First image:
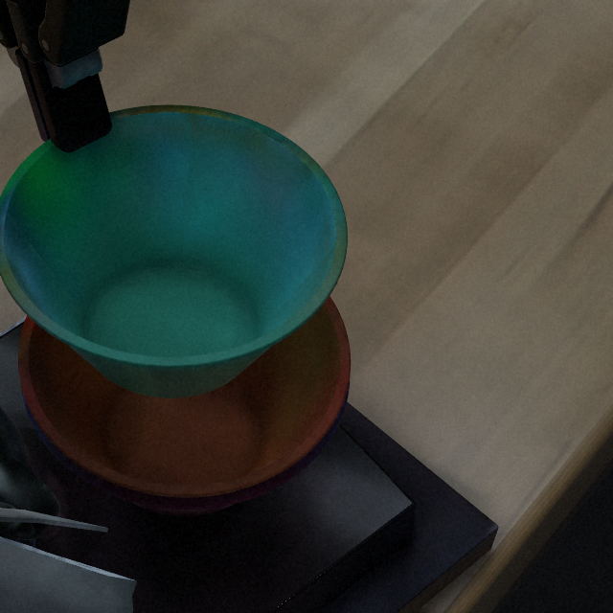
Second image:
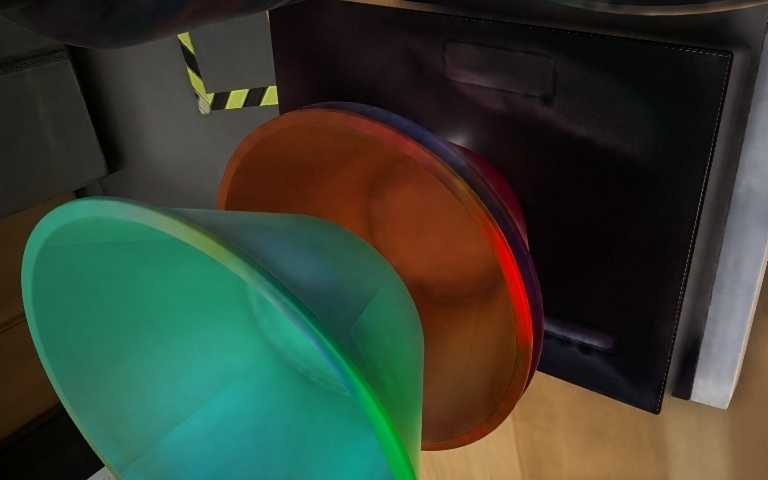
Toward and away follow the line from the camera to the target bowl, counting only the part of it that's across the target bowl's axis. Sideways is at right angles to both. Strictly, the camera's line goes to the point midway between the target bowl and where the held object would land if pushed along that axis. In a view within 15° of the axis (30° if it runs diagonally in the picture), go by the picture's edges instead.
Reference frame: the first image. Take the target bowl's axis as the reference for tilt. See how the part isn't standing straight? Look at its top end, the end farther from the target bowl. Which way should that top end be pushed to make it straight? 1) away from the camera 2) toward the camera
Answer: 2
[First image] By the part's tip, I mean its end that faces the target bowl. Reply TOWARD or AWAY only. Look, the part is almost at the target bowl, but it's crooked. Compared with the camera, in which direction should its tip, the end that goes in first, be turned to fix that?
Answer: AWAY
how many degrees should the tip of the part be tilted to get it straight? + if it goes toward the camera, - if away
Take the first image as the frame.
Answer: -3°
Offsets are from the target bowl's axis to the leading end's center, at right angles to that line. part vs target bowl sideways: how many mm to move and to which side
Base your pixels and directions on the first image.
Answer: 5.4 mm, right
